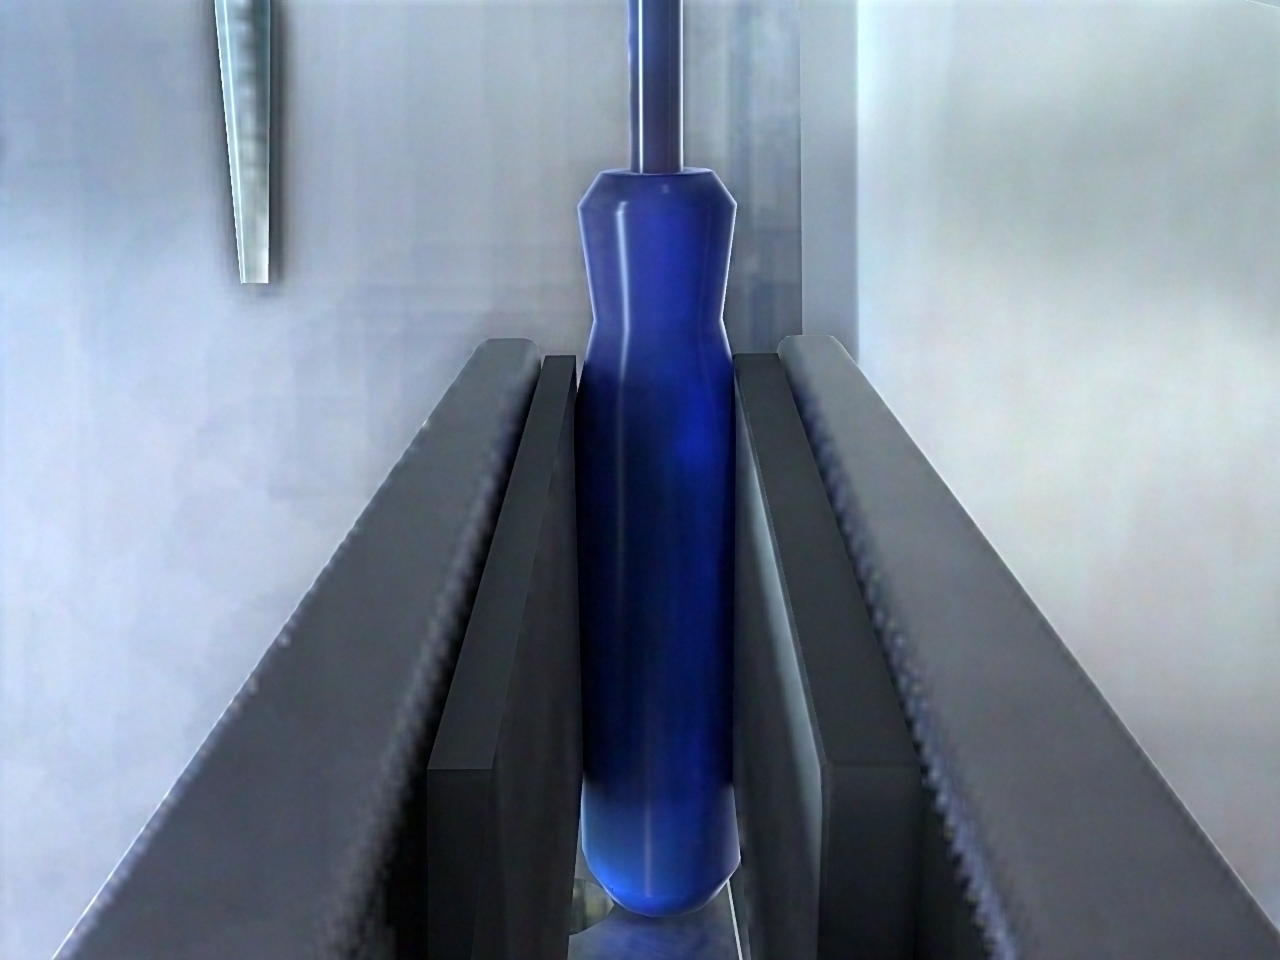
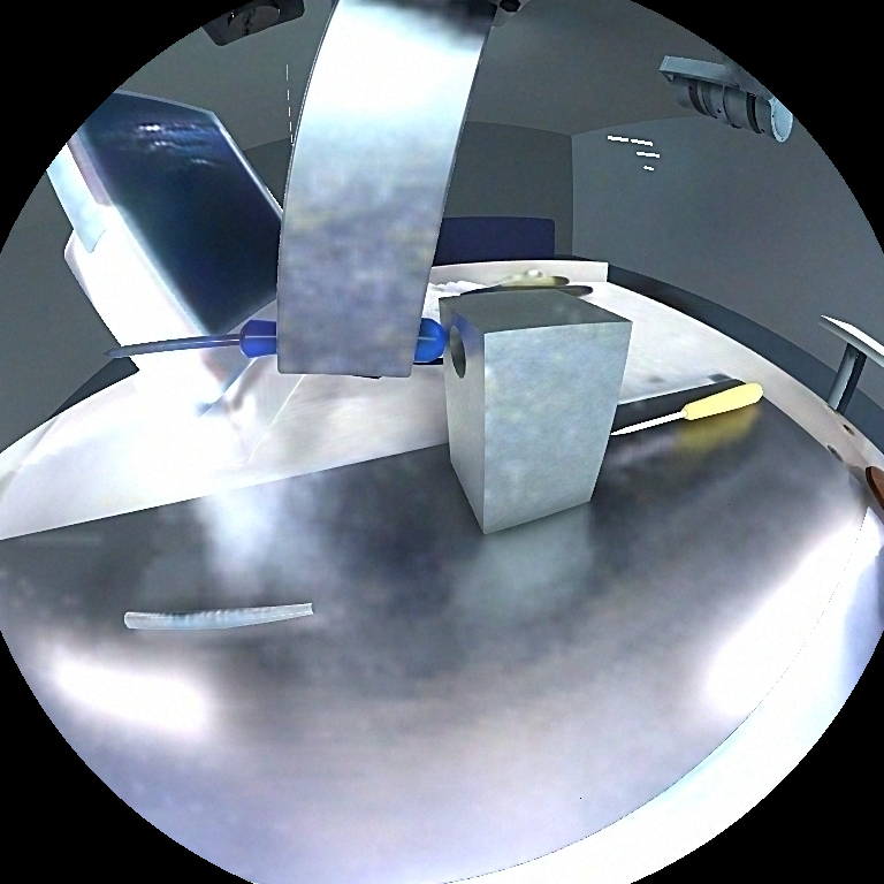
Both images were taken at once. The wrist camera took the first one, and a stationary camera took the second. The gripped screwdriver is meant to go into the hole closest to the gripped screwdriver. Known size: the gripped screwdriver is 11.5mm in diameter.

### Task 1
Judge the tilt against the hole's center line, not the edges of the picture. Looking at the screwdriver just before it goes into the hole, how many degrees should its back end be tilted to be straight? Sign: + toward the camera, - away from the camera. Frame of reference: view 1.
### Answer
-13°
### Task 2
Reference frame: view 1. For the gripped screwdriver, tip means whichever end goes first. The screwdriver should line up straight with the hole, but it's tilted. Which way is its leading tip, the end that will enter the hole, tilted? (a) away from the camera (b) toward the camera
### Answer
a
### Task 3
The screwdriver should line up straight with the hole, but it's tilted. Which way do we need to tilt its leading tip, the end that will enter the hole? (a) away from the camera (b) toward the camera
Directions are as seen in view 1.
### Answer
b
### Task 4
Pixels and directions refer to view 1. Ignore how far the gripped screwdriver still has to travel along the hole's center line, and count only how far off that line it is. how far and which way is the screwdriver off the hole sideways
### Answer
10 mm right
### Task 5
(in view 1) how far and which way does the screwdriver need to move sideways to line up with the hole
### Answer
10 mm left
